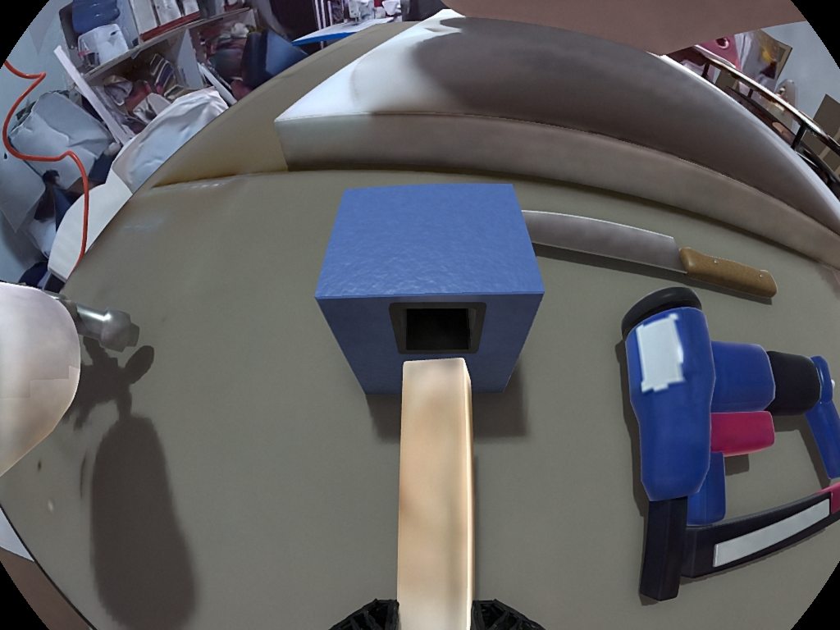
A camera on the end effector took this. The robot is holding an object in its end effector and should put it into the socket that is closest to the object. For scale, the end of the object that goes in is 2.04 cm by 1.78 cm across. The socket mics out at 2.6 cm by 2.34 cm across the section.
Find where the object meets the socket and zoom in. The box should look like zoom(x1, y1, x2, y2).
zoom(300, 260, 670, 630)
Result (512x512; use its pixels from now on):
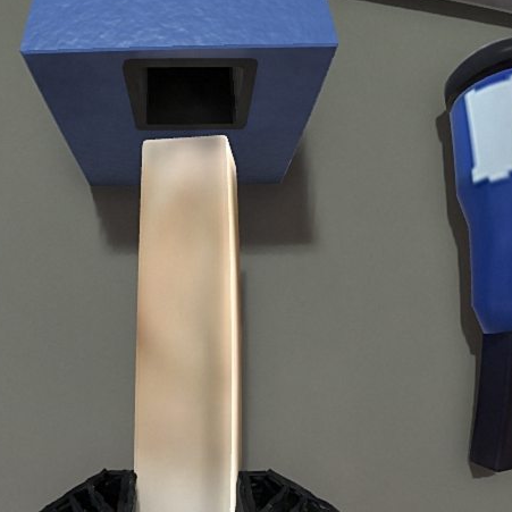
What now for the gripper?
Tilt the object's rear end 5 degrees towards the camera, pivoting on its leading end. Twist it 10 degrees clockwise, as seen from its rear end. Then slide it straight in.
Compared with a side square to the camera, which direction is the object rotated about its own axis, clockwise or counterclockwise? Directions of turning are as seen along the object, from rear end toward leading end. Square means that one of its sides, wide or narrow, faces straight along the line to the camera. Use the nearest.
Counterclockwise
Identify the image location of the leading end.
(192, 151)
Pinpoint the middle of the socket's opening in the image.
(190, 98)
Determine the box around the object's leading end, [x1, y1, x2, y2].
[141, 131, 236, 167]
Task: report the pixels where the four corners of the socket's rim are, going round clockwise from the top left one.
(135, 67), (244, 65), (235, 123), (146, 125)
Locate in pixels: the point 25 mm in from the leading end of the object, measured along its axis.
(192, 265)
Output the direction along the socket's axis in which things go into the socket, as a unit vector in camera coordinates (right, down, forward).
[0.01, -0.82, 0.57]
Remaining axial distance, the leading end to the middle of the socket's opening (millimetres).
14.3 mm
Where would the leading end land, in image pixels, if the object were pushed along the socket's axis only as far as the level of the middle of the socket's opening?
(191, 96)
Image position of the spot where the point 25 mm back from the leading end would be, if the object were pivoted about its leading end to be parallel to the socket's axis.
(193, 263)
